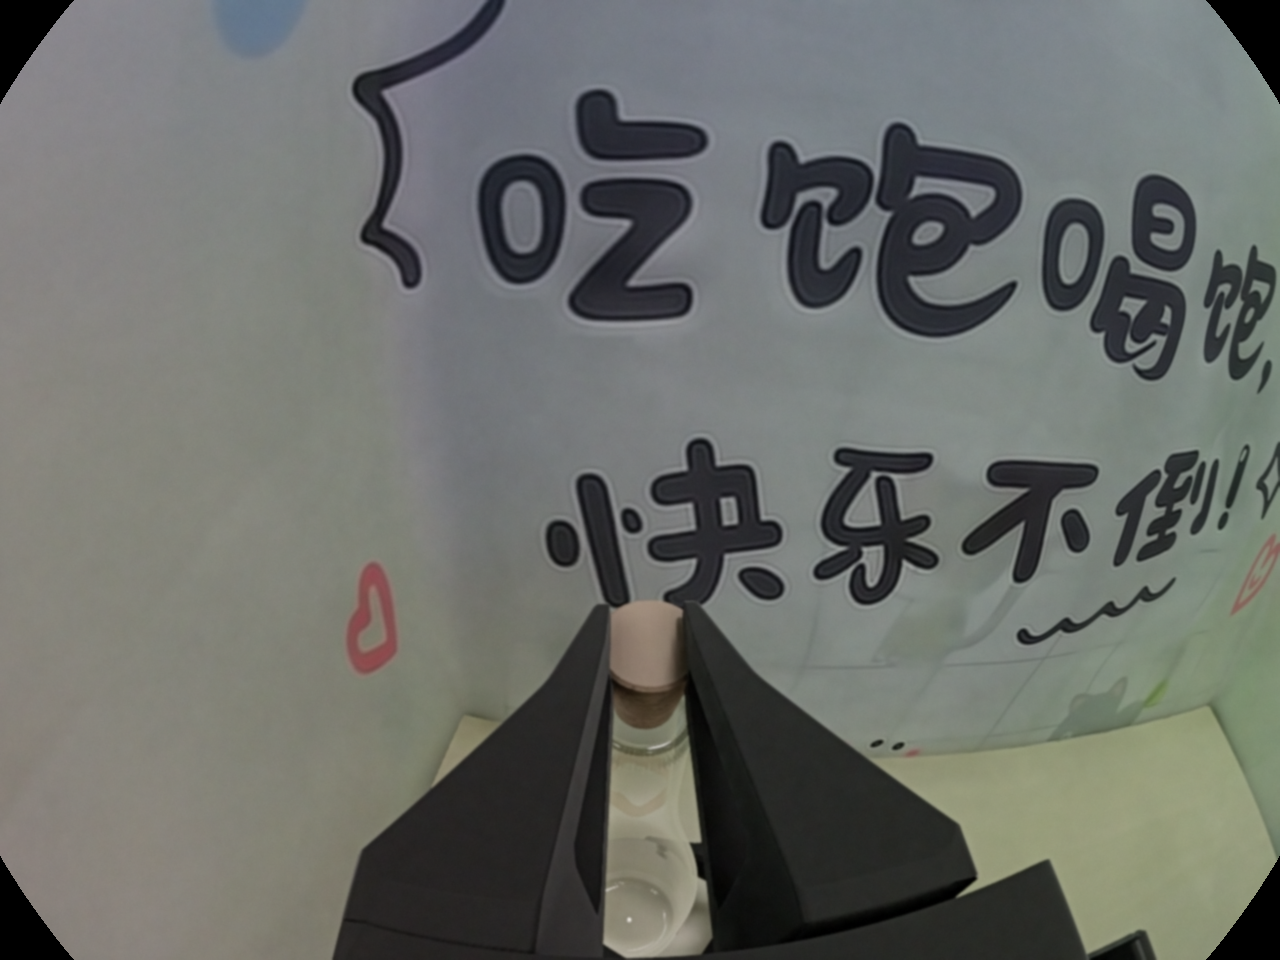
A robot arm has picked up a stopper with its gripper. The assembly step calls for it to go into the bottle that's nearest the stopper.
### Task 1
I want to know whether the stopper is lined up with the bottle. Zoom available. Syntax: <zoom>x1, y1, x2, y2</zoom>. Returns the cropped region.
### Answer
<zoom>540, 550, 760, 770</zoom>
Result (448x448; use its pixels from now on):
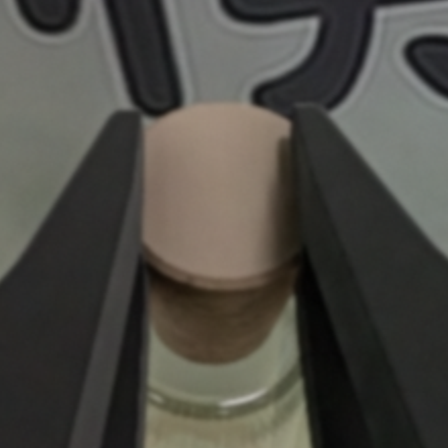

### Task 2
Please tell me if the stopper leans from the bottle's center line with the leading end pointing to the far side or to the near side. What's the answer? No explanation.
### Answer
far side

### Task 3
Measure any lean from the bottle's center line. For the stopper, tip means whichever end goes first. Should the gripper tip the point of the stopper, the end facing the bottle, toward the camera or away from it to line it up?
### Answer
Toward the camera

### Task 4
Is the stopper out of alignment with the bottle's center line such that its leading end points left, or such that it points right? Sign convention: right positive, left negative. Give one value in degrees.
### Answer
-1

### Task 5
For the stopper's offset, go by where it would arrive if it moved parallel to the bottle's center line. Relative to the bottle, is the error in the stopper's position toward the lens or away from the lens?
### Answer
Away from the lens

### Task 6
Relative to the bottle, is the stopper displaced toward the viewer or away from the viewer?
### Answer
Away from the viewer

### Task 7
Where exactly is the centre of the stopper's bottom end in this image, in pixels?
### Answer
(212, 308)

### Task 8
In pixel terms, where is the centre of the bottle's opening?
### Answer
(210, 325)

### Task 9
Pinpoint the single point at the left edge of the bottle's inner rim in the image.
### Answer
(126, 320)

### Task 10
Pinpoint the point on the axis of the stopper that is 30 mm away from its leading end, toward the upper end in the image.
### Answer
(223, 202)

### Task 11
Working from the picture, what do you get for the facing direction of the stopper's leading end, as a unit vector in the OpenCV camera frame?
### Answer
[-0.03, 0.73, 0.68]

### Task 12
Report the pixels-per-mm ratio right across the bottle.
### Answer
7.6

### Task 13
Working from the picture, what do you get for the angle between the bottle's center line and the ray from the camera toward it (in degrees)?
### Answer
34°

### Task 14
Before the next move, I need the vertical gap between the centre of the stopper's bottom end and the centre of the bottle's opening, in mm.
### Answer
2.9 mm

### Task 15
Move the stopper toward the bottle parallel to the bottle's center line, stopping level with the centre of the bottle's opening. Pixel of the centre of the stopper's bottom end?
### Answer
(211, 320)

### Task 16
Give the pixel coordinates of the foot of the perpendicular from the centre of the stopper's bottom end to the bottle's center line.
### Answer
(210, 313)
